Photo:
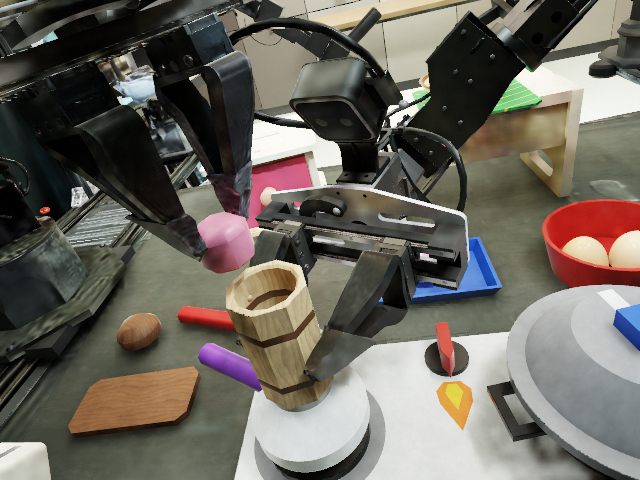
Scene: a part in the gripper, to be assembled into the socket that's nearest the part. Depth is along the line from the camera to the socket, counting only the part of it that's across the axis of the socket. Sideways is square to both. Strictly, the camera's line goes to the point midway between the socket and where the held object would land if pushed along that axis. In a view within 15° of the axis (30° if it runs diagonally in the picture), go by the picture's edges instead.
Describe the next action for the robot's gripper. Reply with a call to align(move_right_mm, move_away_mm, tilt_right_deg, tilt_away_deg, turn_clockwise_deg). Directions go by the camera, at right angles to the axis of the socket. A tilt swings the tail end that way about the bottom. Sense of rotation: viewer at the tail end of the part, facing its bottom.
align(11.0, -14.8, 1, 4, 0)
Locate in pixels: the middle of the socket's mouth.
[265, 286]
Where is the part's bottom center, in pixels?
[232, 260]
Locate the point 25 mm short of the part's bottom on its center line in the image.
[215, 223]
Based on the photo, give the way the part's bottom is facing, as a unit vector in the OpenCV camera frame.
[0.21, 0.78, 0.59]
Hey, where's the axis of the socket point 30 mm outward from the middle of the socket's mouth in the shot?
[247, 239]
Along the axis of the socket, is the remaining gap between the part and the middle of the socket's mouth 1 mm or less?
No
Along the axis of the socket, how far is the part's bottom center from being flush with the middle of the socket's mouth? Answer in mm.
12.7 mm
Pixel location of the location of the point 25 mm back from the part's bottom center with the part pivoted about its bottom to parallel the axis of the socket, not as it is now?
[216, 221]
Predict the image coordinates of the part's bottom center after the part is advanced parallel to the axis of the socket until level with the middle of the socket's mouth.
[239, 279]
